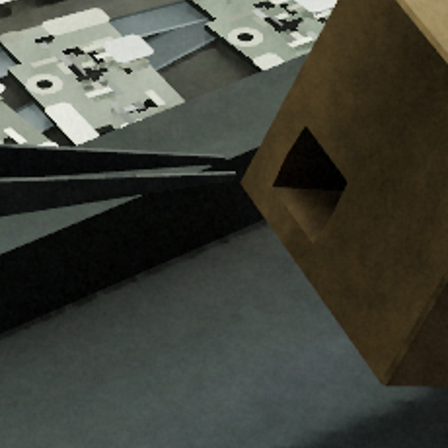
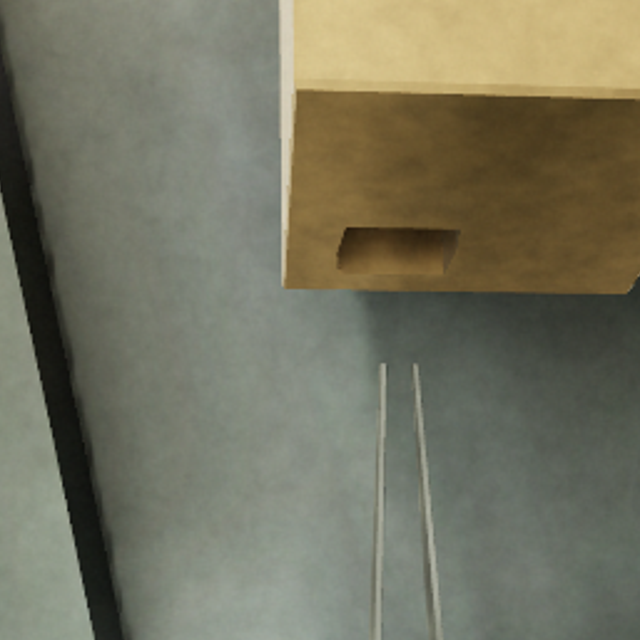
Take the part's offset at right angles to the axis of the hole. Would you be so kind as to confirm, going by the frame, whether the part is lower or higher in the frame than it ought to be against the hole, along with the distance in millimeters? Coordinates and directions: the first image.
Higher, 1.4 mm

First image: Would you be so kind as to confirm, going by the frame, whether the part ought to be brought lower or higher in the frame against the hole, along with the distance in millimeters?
Lower, 1.4 mm

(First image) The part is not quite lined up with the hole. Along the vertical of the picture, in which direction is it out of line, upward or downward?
Upward

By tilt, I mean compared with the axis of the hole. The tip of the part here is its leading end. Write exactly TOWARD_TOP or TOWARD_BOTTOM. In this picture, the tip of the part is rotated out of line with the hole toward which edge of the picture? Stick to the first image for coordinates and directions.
TOWARD_TOP

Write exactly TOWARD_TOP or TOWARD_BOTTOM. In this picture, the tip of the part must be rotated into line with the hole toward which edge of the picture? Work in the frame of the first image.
TOWARD_BOTTOM

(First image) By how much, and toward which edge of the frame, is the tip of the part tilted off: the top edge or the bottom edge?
5.4° toward the top edge

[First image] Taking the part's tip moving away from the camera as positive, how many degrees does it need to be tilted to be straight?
4.0°

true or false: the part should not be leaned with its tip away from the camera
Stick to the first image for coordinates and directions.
false

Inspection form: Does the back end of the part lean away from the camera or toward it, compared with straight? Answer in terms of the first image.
The back end leans 4.0° away from the camera.
